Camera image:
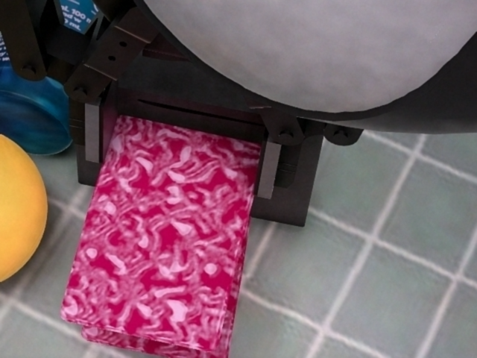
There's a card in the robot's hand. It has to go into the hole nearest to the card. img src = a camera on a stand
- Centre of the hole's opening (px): (214, 116)
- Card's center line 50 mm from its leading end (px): (160, 244)
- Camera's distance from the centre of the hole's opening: 51.2 cm
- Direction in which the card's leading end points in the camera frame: [0.20, -0.84, 0.50]
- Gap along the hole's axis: 3 mm
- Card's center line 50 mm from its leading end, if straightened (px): (163, 242)
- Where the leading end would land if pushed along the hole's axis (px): (192, 121)

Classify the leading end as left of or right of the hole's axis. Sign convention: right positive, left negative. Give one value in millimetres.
-7

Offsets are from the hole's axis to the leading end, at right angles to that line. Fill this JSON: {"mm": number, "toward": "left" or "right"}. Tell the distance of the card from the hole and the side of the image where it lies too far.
{"mm": 7, "toward": "left"}

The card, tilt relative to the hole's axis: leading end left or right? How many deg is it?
Right, 0.9 deg

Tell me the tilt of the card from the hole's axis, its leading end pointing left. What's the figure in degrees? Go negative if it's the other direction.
-0.9

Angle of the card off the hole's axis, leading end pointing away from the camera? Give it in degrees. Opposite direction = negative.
-1.9

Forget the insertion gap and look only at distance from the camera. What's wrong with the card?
Too far from the camera.

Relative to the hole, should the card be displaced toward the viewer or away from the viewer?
Toward the viewer
